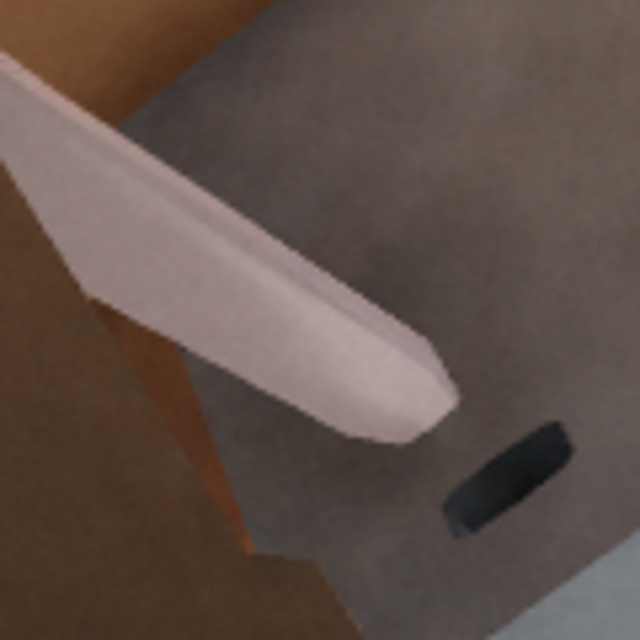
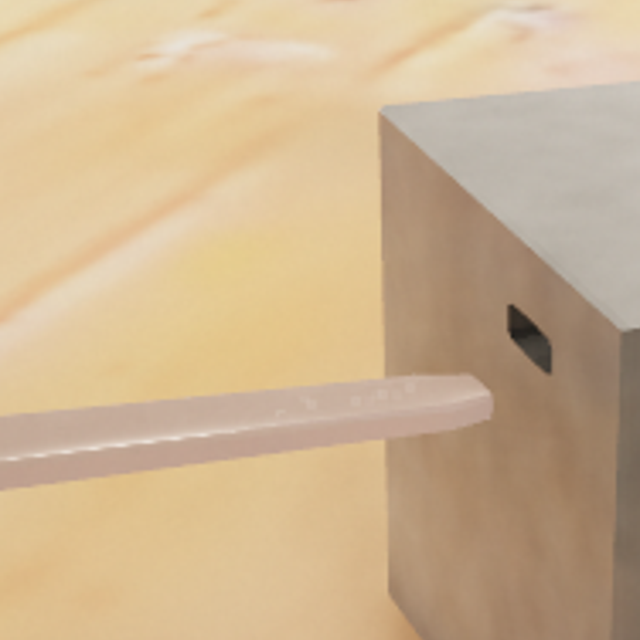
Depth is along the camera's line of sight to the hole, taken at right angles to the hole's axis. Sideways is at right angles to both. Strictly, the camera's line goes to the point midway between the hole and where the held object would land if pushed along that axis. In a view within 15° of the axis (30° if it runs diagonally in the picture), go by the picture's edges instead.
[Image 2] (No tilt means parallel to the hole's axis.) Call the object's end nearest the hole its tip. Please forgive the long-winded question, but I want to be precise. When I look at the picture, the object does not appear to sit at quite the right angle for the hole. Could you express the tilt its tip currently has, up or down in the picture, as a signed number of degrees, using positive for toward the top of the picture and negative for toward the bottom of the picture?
-4°

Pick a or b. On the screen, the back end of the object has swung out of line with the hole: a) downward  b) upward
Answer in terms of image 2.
b

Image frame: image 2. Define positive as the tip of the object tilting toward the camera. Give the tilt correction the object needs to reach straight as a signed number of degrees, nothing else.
5

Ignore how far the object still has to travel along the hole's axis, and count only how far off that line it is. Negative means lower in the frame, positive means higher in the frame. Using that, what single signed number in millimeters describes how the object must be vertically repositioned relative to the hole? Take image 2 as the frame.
+3.0 mm

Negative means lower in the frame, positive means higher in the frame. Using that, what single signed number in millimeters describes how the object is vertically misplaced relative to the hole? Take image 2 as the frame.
-3.0 mm
